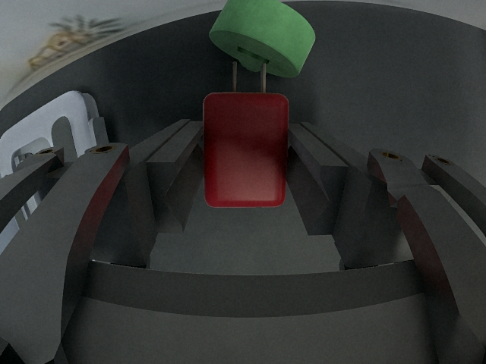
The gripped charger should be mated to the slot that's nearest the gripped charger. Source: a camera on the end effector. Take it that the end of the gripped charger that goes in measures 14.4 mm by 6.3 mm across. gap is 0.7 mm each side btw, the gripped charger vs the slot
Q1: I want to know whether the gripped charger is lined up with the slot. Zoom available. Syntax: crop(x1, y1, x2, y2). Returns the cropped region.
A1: crop(120, 0, 320, 200)
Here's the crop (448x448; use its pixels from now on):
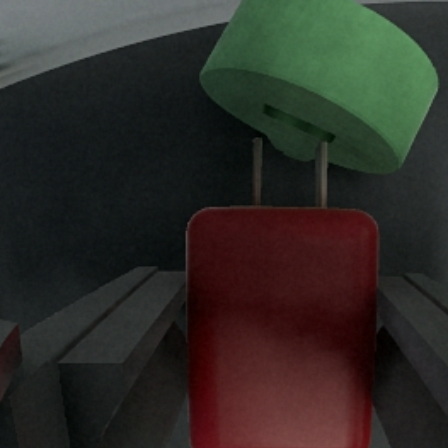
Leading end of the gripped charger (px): (289, 141)
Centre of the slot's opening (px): (298, 123)
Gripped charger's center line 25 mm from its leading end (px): (288, 264)
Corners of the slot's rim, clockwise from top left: (263, 102), (336, 135), (331, 144), (262, 113)
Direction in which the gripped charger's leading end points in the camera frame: [0.01, -0.97, -0.26]
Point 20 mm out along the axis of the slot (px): (256, 209)
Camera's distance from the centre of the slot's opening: 11.1 cm
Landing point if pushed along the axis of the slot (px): (299, 120)
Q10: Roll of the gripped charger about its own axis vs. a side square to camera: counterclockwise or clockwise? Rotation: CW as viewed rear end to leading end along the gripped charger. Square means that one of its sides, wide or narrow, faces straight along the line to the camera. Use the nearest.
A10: Clockwise
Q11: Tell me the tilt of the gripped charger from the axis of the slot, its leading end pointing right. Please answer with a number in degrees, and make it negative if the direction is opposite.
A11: -24
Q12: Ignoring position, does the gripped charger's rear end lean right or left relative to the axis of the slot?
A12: Right
